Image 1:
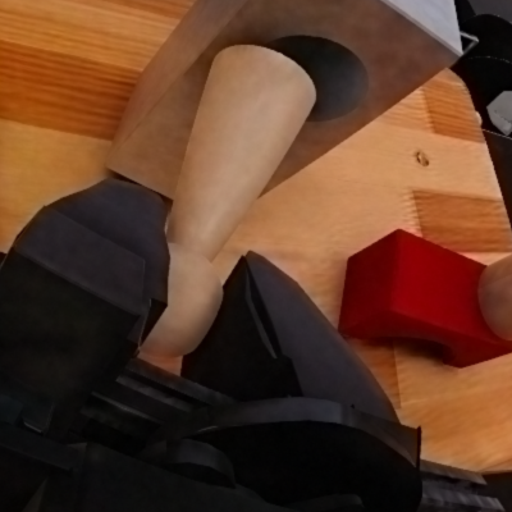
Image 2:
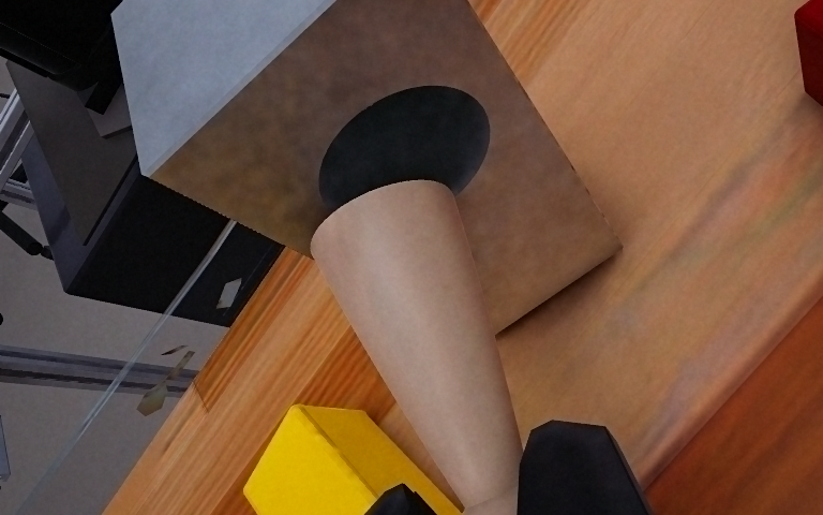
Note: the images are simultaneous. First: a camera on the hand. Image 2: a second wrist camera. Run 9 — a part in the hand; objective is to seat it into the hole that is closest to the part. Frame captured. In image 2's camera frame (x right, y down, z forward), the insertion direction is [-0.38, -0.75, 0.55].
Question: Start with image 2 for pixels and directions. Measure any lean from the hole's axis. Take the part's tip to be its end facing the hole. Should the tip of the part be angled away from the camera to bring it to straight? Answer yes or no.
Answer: yes

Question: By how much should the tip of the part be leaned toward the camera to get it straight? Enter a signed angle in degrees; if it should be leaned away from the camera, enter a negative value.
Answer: -10.7°

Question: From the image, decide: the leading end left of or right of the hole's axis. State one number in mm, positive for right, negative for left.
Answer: -8

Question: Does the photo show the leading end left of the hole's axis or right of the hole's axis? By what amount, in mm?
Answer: Left, 8 mm

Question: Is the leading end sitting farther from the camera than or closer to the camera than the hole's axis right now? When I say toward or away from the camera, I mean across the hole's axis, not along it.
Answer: Farther

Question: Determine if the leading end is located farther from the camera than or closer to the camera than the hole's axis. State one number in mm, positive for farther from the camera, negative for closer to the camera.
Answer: +5

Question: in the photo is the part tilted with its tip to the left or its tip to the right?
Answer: right

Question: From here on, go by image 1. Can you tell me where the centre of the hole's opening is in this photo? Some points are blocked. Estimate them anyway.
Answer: (306, 81)

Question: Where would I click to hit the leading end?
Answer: (263, 83)

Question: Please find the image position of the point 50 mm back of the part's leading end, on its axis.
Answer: (167, 296)

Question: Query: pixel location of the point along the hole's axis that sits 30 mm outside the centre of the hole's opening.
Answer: (290, 197)

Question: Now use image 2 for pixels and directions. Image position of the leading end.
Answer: (383, 226)

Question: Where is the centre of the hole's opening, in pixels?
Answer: (407, 164)

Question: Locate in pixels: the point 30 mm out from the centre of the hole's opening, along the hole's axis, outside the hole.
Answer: (500, 325)

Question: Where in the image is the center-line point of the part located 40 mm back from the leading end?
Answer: (492, 482)

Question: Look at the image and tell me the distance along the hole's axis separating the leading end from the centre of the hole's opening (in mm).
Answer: 4 mm

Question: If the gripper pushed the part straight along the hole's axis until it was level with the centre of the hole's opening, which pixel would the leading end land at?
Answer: (374, 208)

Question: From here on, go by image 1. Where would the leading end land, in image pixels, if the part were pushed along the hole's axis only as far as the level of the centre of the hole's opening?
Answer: (265, 70)
